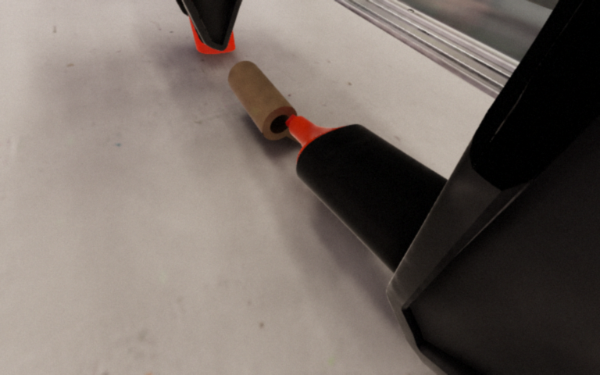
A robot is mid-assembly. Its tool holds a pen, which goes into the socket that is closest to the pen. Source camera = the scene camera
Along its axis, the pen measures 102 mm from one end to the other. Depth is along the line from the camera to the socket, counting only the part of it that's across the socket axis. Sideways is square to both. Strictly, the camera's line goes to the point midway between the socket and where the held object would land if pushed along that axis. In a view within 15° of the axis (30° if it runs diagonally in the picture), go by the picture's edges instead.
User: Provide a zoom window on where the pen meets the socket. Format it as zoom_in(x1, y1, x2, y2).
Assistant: zoom_in(240, 90, 340, 190)
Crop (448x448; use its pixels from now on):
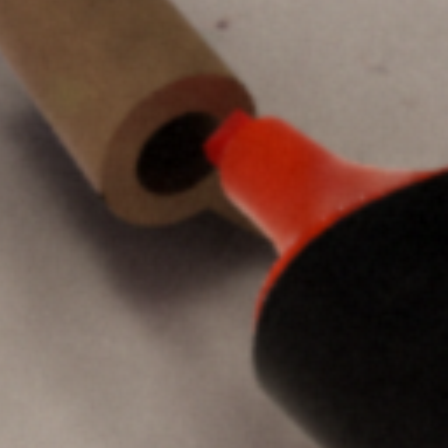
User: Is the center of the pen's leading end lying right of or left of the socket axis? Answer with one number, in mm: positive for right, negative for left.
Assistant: 4.0
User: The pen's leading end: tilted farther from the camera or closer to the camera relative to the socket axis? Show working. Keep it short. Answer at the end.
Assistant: If it were straight, the pen would be seen about 49° from end-on
It's seen about 39° from end-on
Its rear end leans 49 - 39 = 10° closer to the camera, so its leading end points farther from the camera
Final answer: farther
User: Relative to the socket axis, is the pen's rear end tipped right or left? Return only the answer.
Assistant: right
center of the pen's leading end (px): (219, 130)
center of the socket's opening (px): (182, 155)
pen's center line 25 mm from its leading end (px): (394, 266)
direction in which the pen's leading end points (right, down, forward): [-0.54, -0.60, 0.58]
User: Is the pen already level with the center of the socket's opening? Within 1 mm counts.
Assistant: yes
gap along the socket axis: 0.7 mm
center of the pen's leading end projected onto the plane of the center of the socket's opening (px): (215, 125)
